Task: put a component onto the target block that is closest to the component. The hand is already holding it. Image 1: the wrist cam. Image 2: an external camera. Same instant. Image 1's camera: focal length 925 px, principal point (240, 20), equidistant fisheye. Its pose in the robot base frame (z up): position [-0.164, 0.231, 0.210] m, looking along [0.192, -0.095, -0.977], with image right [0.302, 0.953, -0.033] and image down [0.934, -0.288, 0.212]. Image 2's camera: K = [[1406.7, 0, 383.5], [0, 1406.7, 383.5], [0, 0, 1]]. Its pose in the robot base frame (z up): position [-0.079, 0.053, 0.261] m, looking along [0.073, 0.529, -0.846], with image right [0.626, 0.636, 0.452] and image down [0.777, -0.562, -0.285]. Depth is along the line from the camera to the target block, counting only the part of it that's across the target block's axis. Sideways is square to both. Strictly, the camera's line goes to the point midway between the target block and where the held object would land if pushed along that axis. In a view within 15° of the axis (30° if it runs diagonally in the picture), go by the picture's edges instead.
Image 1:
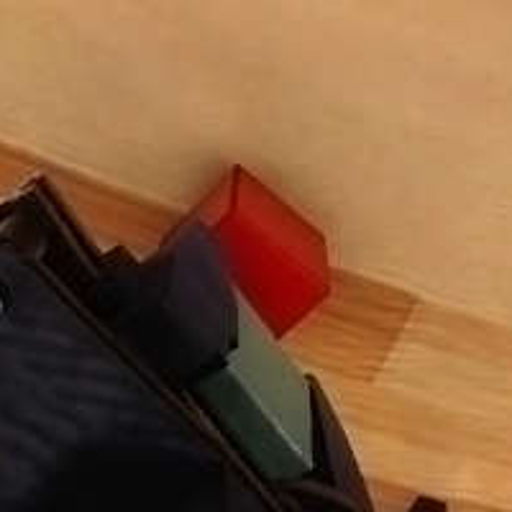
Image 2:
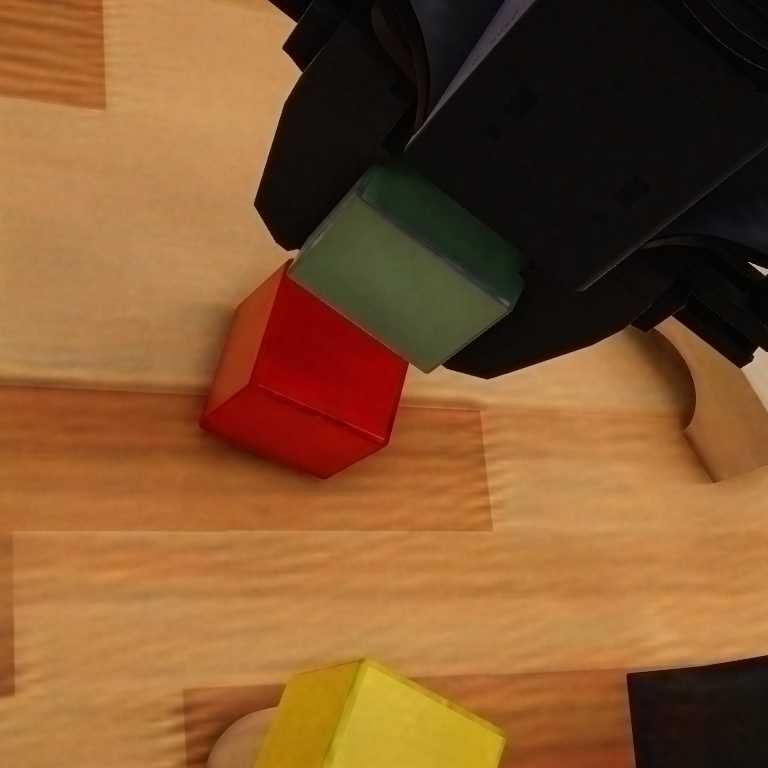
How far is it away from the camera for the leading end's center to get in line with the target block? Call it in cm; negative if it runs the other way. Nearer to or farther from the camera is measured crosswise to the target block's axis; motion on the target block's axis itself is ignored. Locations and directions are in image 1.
+0.51
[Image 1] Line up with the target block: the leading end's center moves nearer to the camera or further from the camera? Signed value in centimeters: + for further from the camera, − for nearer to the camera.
+0.51
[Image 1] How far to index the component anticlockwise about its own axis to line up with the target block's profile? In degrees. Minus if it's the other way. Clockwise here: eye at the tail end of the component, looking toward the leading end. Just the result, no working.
+14
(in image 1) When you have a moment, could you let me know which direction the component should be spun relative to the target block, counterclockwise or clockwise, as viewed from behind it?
Counterclockwise
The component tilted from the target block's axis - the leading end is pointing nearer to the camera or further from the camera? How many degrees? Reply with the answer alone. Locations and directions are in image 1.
4° further
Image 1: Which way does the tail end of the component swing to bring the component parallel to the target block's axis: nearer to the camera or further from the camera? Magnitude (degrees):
4° further
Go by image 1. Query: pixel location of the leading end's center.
(201, 364)
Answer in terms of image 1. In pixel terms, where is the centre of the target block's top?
(238, 295)
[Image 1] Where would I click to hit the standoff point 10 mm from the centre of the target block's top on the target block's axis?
(236, 318)
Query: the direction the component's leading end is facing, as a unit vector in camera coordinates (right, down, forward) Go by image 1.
[0.03, -0.15, 0.99]
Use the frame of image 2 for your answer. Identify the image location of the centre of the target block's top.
(340, 350)
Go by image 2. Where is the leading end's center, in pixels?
(392, 263)
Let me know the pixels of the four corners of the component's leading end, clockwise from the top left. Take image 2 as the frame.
(358, 154), (492, 253), (427, 377), (282, 274)
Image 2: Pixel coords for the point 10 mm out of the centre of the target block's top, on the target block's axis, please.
(363, 333)
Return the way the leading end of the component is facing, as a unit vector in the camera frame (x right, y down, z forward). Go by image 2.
[-0.43, 0.34, 0.84]
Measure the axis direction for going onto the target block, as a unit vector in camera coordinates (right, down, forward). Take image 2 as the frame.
[-0.45, 0.28, 0.85]
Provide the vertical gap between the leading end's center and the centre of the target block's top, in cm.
3.65
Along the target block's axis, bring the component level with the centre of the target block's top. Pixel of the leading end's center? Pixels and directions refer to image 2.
(304, 331)
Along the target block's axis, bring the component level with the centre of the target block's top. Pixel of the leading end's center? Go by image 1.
(213, 273)
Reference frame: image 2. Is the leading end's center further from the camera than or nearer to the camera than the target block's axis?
nearer
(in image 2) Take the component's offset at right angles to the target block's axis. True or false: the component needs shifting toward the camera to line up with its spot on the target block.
False
